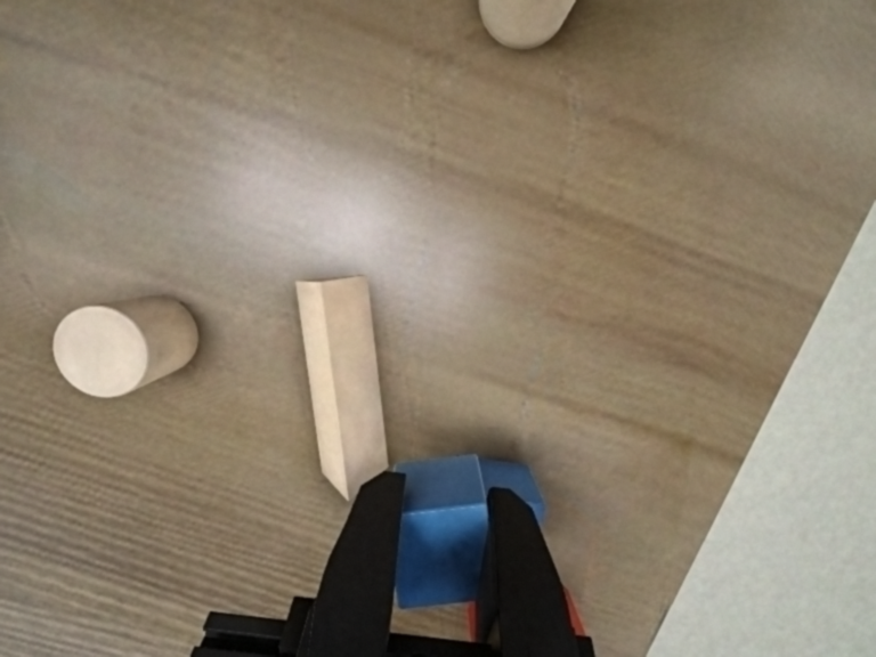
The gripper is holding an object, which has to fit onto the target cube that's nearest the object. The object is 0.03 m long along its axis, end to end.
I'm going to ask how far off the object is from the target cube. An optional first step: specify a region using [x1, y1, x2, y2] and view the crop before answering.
[290, 347, 600, 657]
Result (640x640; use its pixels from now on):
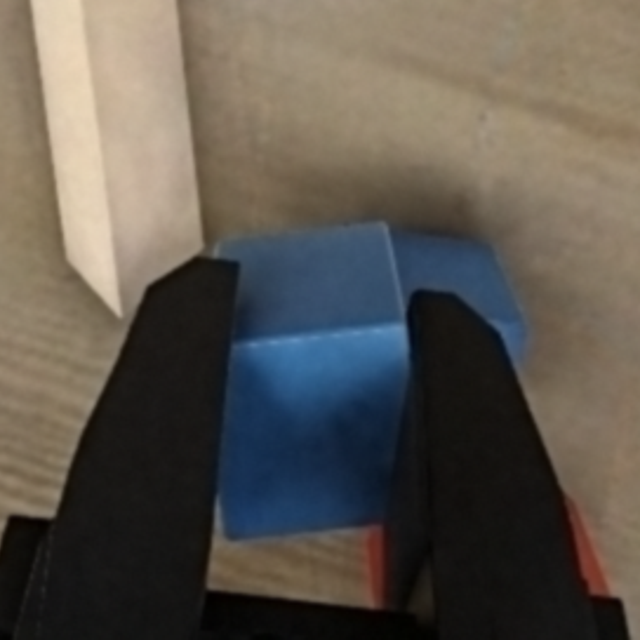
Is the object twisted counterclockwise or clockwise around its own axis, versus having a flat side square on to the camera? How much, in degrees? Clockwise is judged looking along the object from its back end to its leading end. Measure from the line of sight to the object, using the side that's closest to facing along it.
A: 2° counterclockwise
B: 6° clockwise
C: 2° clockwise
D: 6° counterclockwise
D
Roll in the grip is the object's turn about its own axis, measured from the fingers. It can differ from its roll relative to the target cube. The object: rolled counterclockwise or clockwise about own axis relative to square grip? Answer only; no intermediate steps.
Counterclockwise
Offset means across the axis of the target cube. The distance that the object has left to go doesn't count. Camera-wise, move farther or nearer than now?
Farther
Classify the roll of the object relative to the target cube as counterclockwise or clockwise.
Counterclockwise
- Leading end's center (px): [311, 312]
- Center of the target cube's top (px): [425, 396]
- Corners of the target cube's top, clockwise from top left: [351, 301], [530, 325], [495, 488], [322, 466]
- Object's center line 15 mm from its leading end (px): [312, 367]
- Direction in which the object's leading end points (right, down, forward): [0.00, -0.17, 0.99]
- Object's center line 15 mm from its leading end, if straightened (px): [313, 368]
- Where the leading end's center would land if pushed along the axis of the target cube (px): [311, 309]
